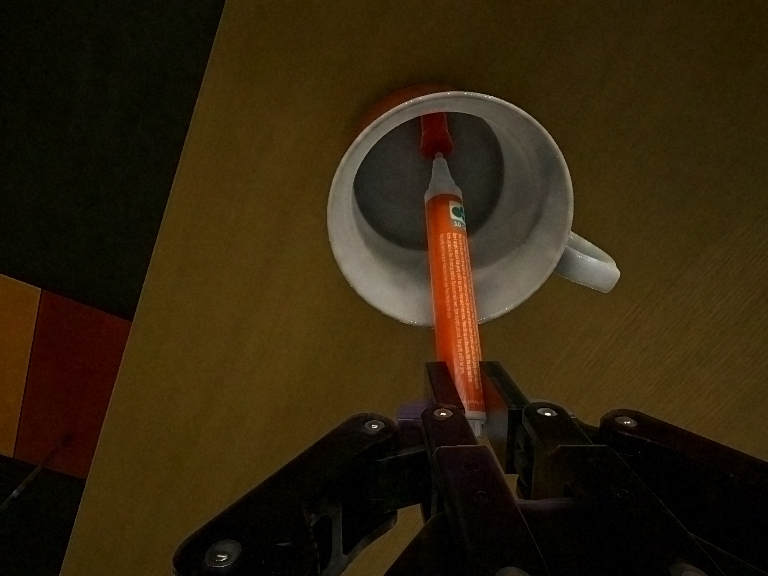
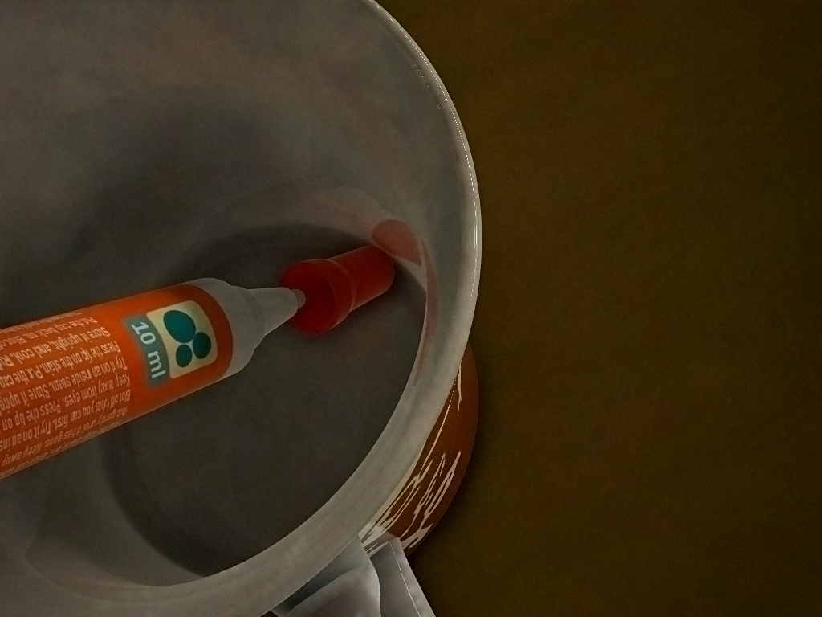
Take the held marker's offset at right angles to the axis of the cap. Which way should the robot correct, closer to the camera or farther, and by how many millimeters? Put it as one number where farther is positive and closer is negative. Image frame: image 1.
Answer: +1.9 mm

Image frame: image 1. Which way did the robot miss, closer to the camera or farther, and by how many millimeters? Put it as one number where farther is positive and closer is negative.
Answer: -1.9 mm

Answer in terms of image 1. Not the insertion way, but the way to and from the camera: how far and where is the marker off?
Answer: 1.9 mm too close to the camera

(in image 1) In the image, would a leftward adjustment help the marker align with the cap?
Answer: Yes

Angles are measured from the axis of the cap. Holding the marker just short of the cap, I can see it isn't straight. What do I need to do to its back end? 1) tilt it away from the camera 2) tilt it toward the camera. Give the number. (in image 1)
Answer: 1

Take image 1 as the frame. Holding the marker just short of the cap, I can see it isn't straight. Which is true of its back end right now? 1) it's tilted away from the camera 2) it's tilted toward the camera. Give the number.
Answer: 2
